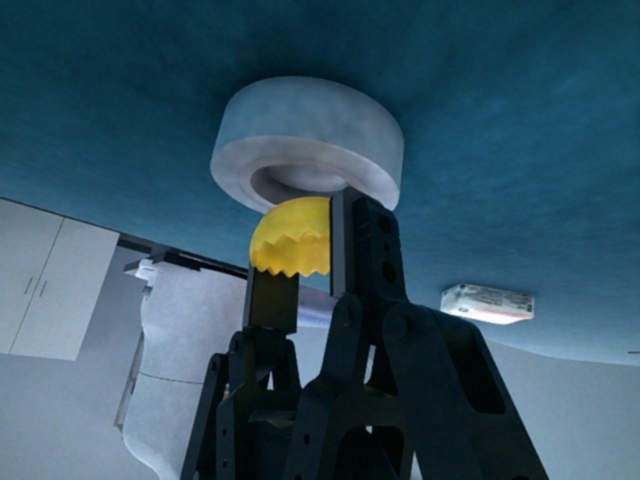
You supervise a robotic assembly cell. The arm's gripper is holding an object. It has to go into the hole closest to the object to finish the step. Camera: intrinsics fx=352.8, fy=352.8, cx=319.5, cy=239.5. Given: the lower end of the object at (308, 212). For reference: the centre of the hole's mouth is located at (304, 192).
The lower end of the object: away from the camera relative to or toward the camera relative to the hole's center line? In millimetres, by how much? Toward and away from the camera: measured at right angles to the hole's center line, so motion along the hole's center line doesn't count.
Toward, 6 mm
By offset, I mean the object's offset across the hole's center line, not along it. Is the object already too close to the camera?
Yes
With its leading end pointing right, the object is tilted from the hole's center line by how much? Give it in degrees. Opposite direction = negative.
-14
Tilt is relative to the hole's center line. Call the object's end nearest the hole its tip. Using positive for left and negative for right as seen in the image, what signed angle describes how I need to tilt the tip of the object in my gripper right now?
-14°
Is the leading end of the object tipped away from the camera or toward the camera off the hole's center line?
Away
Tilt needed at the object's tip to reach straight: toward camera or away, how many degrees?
Toward, 5°
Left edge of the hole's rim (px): (250, 182)
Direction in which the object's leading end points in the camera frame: [-0.09, -0.92, 0.37]
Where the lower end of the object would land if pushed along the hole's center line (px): (312, 188)
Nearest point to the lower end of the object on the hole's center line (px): (299, 216)
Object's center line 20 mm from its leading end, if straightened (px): (299, 259)
